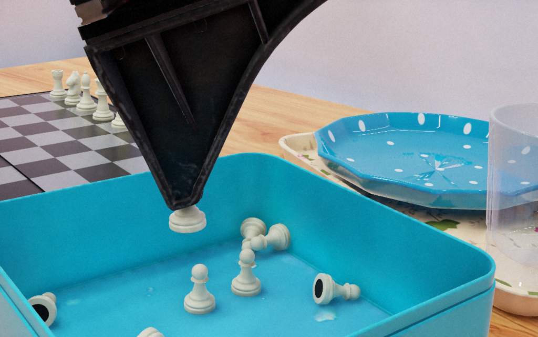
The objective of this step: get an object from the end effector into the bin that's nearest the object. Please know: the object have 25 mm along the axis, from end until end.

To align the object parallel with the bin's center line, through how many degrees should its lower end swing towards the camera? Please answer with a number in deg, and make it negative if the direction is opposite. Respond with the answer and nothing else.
-0.7

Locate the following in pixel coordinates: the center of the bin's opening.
(220,235)

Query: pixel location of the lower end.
(187,225)

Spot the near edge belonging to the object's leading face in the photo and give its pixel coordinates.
(187,233)

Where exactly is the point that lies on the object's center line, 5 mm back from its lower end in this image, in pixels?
(187,215)

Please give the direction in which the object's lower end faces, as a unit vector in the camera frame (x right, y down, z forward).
[0.02, 0.94, 0.33]

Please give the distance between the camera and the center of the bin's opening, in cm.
30.8 cm

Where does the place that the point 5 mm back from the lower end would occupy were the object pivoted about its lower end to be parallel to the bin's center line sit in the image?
(187,215)

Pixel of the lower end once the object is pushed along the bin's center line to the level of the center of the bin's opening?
(187,236)

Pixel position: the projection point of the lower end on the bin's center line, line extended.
(220,225)
